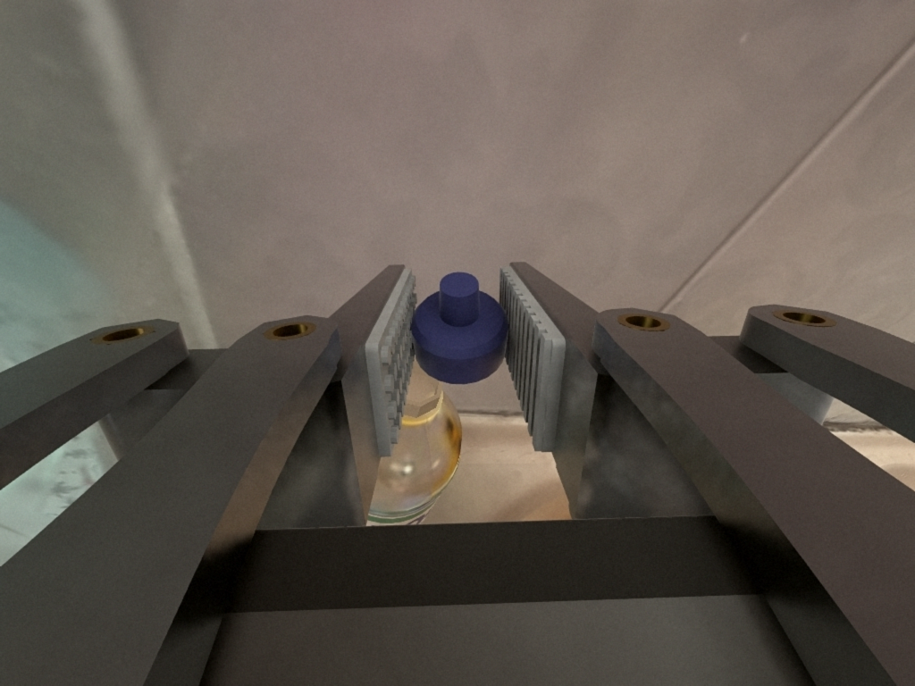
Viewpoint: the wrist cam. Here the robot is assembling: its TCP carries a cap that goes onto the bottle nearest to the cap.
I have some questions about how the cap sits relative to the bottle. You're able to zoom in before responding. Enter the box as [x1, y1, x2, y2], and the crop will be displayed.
[320, 250, 570, 500]
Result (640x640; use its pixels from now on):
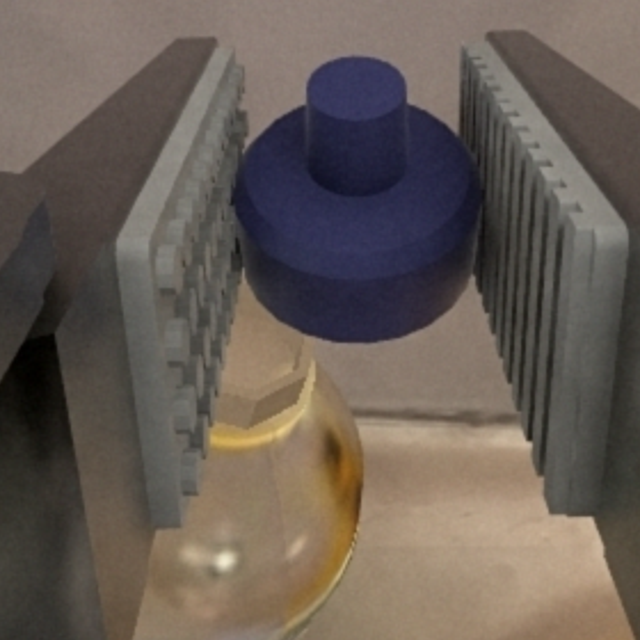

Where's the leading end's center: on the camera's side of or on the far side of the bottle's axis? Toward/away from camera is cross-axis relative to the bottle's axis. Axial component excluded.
Camera's side

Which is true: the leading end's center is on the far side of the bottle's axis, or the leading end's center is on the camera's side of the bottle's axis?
Camera's side
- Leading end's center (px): [358, 248]
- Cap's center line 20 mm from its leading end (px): [356, 104]
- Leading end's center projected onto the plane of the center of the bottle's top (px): [310, 365]
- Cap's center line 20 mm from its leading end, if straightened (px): [414, 107]
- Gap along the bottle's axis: 23 mm

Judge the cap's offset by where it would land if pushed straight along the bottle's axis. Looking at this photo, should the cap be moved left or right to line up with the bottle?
It should be moved left.

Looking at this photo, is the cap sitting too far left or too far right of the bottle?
It's sitting too far right.
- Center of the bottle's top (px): [243, 332]

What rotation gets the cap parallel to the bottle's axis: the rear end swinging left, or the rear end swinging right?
Right

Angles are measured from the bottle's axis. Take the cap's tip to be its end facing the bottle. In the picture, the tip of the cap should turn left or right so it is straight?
left
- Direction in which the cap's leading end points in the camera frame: [0.01, 0.66, 0.75]
